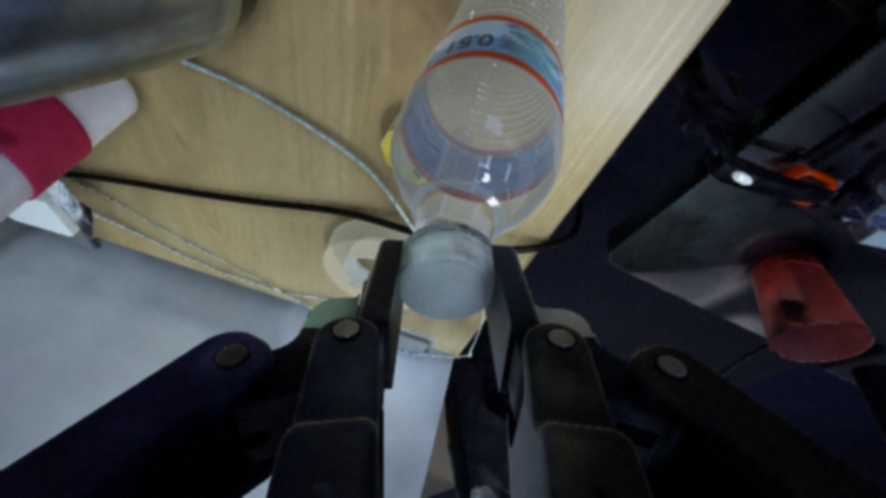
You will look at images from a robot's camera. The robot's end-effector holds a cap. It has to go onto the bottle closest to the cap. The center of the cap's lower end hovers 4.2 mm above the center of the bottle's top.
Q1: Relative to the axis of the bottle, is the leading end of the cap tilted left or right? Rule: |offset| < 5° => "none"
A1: left

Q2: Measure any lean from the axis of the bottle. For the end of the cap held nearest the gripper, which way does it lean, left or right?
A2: right

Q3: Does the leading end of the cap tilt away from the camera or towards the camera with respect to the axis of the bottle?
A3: away

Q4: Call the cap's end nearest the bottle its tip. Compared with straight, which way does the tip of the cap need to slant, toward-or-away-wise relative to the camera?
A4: Toward the camera

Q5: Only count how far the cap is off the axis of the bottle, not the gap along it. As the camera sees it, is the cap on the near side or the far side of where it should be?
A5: the far side
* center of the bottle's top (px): (449, 242)
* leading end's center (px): (447, 260)
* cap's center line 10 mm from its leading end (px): (447, 284)
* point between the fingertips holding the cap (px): (446, 271)
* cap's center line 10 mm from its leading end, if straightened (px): (439, 286)
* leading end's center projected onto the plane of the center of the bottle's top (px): (449, 249)
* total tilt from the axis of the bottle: 14°
